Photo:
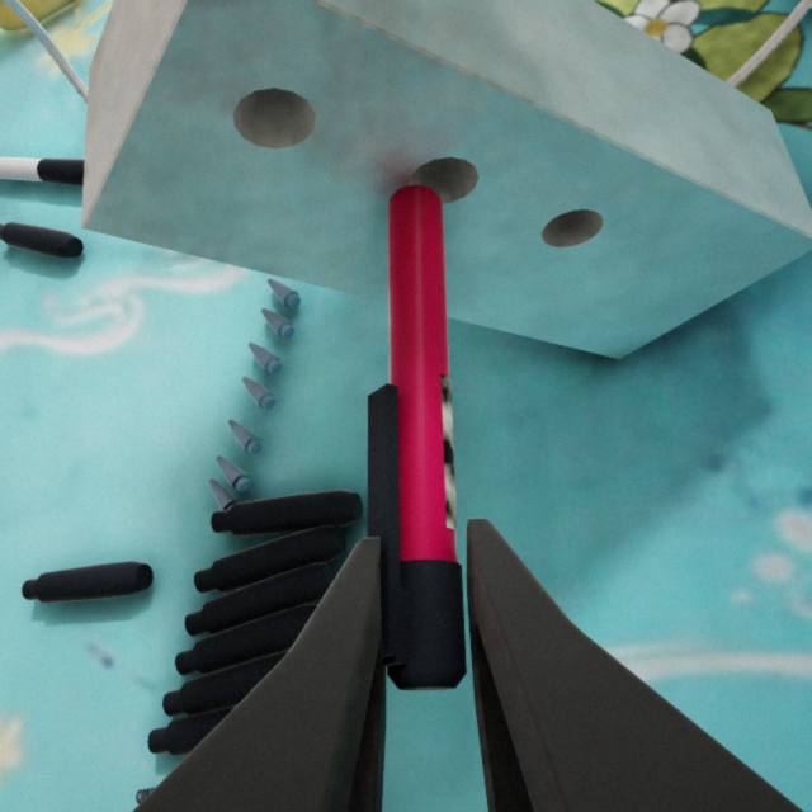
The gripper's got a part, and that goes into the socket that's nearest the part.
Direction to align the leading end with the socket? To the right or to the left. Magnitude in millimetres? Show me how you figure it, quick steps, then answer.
Leading end at [415, 201], socket at [443, 181]
Gap along the axis ≈ 2.3 mm
Pushed straight in, it lands at [413, 191]
Its miss has a component of 31.2 px to the left
Scale that way ≈ 5.46 px/mm
Offset = 31.2 / 5.46 = 5.7 mm
Final answer: right, 5.7 mm
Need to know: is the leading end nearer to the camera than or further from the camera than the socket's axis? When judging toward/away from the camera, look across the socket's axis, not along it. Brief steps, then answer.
Leading end at [415, 201], socket at [443, 181]
Gap along the axis ≈ 2.3 mm
Pushed straight in, it lands at [413, 191]
Its miss has a component of 3.5 px further from the camera
Scale that way ≈ 3.52 px/mm
Offset = 3.5 / 3.52 = 1.0 mm
Final answer: further
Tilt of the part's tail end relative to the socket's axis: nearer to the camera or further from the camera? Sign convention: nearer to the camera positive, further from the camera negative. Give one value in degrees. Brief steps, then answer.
If it were straight, the part would be seen about 52° from end-on
It's seen about 52° from end-on
Its tail end leans 52 - 52 = 0°
Final answer: 0
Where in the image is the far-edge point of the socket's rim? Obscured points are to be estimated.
[446, 203]
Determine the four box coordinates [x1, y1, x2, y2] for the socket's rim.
[409, 157, 477, 204]
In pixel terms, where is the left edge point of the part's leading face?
[388, 204]
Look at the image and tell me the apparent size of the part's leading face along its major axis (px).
54 px
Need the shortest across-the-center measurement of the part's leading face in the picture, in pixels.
34 px
